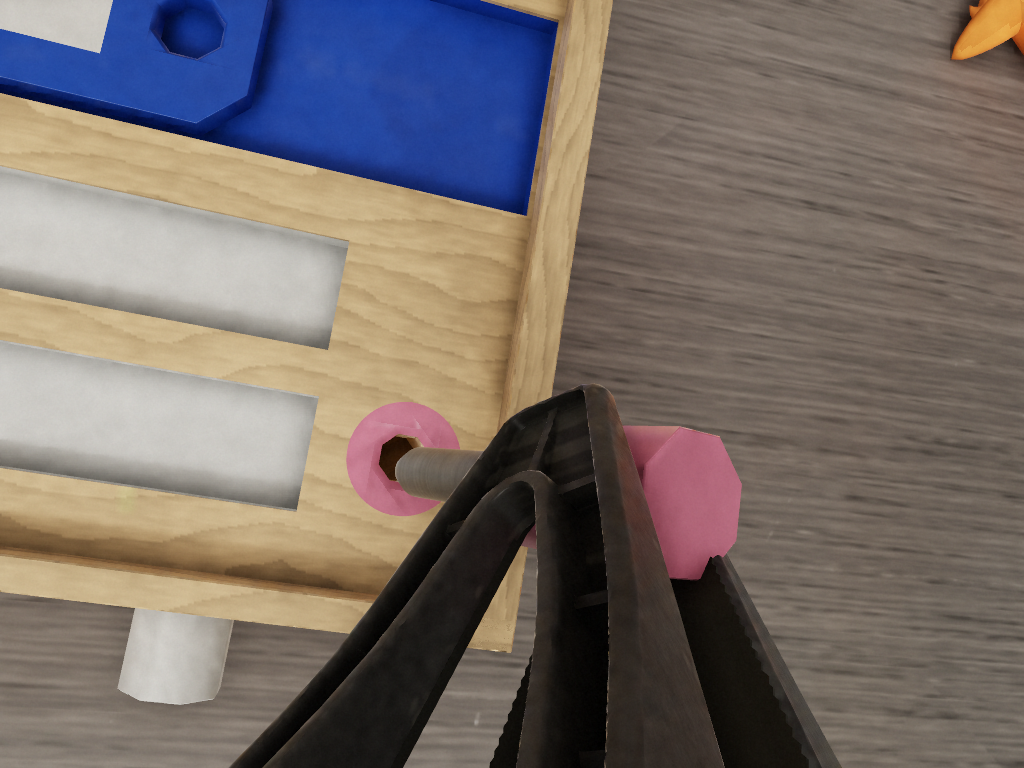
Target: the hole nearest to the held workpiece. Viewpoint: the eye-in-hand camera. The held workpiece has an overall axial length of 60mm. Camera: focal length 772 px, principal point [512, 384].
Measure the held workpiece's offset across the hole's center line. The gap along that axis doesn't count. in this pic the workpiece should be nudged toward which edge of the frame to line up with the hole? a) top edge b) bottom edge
a
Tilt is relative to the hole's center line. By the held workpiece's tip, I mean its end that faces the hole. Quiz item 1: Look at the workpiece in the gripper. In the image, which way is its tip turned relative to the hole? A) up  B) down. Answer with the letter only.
A
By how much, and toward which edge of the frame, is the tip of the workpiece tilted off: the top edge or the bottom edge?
3° toward the top edge
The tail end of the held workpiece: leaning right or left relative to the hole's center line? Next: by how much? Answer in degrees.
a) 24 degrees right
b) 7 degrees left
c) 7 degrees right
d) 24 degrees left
a
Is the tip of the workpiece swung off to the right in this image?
No.
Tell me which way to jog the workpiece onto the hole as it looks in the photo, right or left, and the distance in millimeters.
Right, 1.1 millimeters
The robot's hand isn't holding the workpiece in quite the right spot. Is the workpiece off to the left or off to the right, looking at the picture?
It's off to the left.
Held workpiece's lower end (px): [408, 470]
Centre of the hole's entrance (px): [404, 458]
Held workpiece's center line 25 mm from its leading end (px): [495, 481]
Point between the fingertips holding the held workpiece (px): [598, 472]
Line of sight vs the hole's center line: 4 degrees
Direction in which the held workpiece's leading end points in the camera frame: [-0.59, 0.03, 0.81]
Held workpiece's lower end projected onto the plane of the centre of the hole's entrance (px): [398, 468]
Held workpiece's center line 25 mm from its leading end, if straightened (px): [423, 473]
